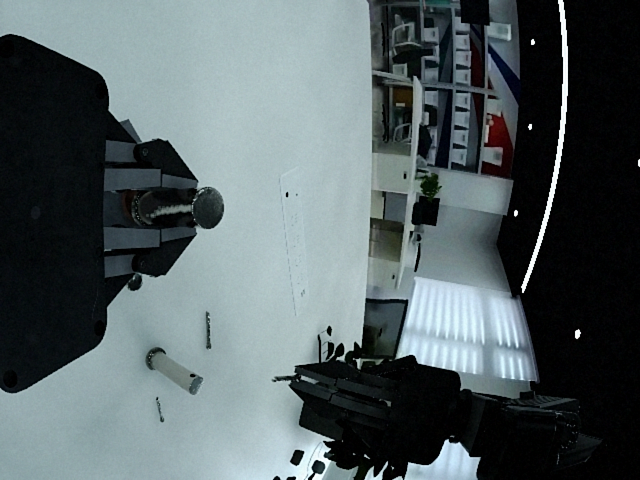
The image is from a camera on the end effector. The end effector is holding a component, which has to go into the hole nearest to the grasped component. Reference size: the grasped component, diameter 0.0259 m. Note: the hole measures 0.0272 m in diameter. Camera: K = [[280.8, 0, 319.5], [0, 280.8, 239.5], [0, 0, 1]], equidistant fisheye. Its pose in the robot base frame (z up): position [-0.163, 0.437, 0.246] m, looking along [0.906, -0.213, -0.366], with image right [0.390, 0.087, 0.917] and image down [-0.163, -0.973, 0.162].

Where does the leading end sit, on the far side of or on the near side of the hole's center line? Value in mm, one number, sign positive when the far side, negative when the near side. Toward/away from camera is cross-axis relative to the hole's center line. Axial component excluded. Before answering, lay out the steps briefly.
Leading end at [148, 207], hole at [142, 199]
Gap along the axis ≈ 13.1 mm
Pushed straight in, it lands at [138, 205]
Its miss has a component of 2.9 px to the near side
Scale that way ≈ 1.21 px/mm
Offset = 2.9 / 1.21 = 2.4 mm
Answer: -2.4
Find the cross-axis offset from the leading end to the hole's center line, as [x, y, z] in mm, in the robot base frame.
[3.3, 4.2, 0.0]
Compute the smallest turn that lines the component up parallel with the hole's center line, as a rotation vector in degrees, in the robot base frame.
[5, 6, 0]
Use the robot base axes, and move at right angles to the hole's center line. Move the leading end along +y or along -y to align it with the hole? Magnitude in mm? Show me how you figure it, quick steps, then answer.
Move toward the bottom of the picture ≈ -4.8 mm, along [-0.19, -0.98, 0.00]
Move to the far side ≈ 2.4 mm, along [0.98, -0.19, 0.00]
y: -4.8 × -0.98 + 2.4 × -0.19 = 4.2 mm
Answer: +y, 4.2 mm
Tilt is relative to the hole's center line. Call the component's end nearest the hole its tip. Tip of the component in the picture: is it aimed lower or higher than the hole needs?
lower
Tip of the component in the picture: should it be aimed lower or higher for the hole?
higher
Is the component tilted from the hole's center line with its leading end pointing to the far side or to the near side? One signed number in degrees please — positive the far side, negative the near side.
7
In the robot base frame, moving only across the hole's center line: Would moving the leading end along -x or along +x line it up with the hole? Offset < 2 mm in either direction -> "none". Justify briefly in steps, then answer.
Move toward the bottom of the picture ≈ -4.8 mm, along [-0.19, -0.98, 0.00]
Move to the far side ≈ 2.4 mm, along [0.98, -0.19, 0.00]
x: -4.8 × -0.19 + 2.4 × 0.98 = 3.3 mm
Answer: +x
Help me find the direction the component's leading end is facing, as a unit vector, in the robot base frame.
[0.11, -0.09, -0.99]
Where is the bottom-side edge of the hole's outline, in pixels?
[139, 219]
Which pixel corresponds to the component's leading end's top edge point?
[151, 187]
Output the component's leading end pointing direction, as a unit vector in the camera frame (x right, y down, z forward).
[-0.87, -0.09, 0.48]
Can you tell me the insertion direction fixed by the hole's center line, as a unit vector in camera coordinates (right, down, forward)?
[-0.92, -0.16, 0.37]
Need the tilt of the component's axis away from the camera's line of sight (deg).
26°
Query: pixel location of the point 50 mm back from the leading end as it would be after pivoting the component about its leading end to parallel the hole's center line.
[199, 216]
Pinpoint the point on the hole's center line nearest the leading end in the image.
[152, 200]
